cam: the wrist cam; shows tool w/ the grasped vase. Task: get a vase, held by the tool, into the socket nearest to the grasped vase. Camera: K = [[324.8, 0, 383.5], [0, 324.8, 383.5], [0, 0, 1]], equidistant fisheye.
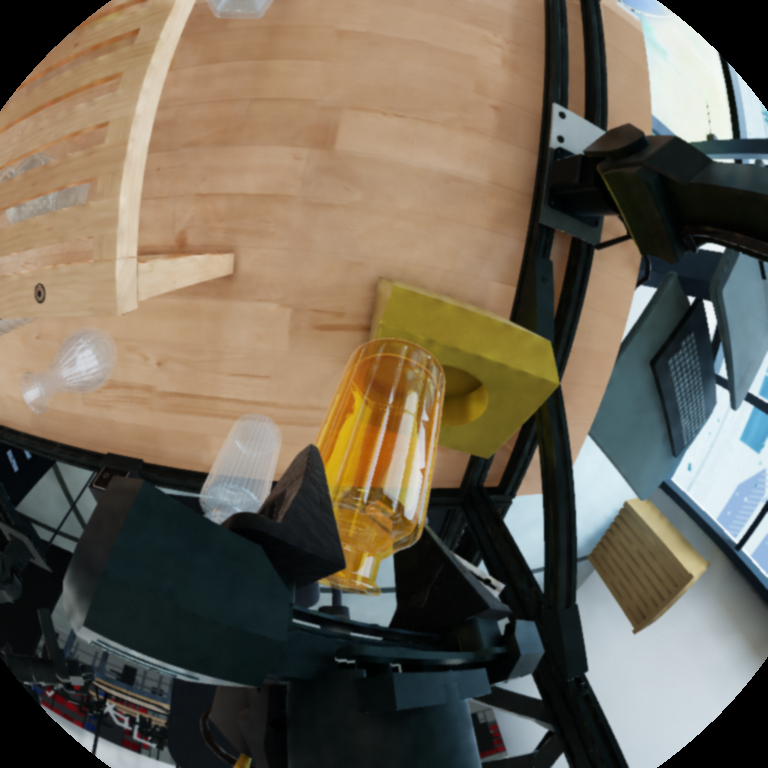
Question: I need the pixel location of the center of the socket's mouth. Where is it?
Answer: [440, 398]
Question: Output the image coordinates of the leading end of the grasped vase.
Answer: [396, 373]
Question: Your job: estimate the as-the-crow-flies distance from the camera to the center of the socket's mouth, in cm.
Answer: 21.1 cm
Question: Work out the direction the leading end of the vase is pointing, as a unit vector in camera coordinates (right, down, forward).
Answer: [0.22, -0.73, 0.65]
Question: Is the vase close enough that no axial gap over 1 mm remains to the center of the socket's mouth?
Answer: yes
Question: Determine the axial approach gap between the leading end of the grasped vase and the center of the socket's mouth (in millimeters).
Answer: 0.8
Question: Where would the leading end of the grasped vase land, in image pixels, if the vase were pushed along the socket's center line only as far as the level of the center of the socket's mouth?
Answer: [396, 373]
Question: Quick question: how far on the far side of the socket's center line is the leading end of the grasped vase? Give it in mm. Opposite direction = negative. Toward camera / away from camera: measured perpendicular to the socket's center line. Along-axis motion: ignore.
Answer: -16.2
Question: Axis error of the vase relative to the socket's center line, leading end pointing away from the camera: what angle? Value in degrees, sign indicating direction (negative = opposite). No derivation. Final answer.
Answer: 1
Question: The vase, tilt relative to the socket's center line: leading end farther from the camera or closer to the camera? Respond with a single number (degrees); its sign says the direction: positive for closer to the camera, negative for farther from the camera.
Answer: -1
